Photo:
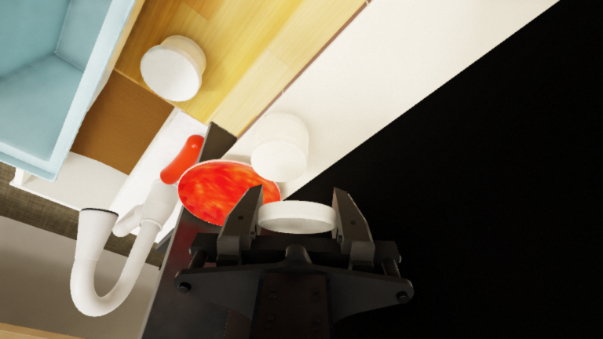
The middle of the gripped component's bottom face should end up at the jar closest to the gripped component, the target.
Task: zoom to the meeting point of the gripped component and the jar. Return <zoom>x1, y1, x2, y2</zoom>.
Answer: <zoom>190, 80, 390, 280</zoom>
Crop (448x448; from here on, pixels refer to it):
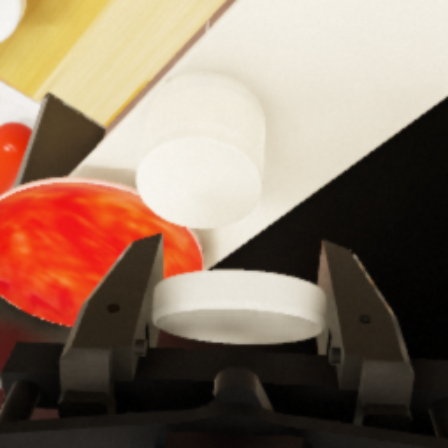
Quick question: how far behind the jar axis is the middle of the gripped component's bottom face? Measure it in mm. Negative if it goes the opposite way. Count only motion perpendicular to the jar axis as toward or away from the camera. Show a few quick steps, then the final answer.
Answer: Leading end at [240, 294], jar at [199, 187]
Gap along the axis ≈ 42.3 mm
Pushed straight on, it lands at [245, 182]
Its miss has a component of 8.3 px toward the viewer
Scale that way ≈ 2.32 px/mm
Offset = 8.3 / 2.32 = 3.6 mm
Answer: -3.6
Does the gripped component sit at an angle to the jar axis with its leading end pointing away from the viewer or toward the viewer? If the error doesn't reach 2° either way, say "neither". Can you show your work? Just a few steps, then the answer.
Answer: If it were straight, the gripped component would be seen about 54° from end-on
It's seen about 75° from end-on
Its rear end leans 75 - 54 = 21° away from the viewer, so its leading end points toward the viewer
Answer: toward
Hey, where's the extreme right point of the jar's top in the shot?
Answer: [262, 192]
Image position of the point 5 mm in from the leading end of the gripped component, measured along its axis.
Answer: [239, 313]
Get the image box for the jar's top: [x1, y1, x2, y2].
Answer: [137, 139, 261, 229]
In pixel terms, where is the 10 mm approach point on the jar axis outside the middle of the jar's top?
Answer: [196, 210]
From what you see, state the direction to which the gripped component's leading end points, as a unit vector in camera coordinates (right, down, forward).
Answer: [0.04, -0.92, 0.39]
